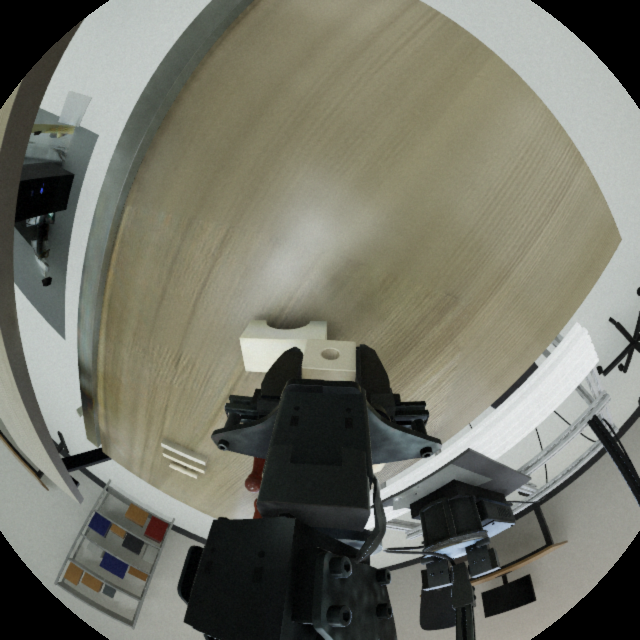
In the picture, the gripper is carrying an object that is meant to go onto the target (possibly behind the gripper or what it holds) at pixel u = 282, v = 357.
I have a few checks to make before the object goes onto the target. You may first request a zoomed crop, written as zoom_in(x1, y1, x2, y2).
zoom_in(190, 230, 490, 530)
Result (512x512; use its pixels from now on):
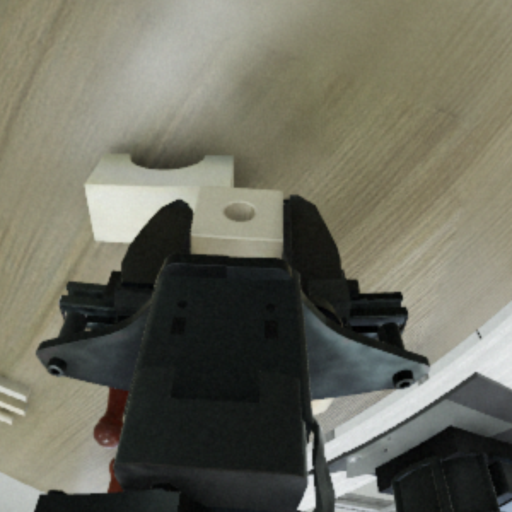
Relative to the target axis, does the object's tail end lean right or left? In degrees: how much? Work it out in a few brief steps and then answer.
Leading end at [239, 218]
20 mm back along its center line: [236, 253]
If it were straight, that would be at [236, 250]
The difference has a component of 0.8 px right
At about 2.93 px/mm, that's 0.8 / 2.93 = 0.3 mm
Its tail end leans asin(0.3 / 20) = 1° that way, so its leading end points left
=> 1° right
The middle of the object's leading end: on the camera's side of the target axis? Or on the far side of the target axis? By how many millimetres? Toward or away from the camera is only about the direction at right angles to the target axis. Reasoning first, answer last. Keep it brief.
Leading end at [239, 218], target at [157, 217]
Gap along the axis ≈ 11.2 mm
Pushed straight on, it lands at [240, 202]
Its miss has a component of 31.9 px towards the camera
Scale that way ≈ 2.05 px/mm
Offset = 31.9 / 2.05 = 15.6 mm
=> 15.6 mm to the camera's side
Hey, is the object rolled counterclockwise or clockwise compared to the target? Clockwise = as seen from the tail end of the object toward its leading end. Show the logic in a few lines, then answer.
Across its leading end, its midline runs from [198, 215] to [279, 220]
Matched to the target, that would run from [198, 217] to [279, 218]
So it's rolled about 3° clockwise
=> clockwise
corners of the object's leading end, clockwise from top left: [199, 183], [283, 189], [275, 248], [198, 243]
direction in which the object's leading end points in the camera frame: [0.07, -0.48, 0.87]
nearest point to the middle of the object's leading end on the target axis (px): [152, 232]
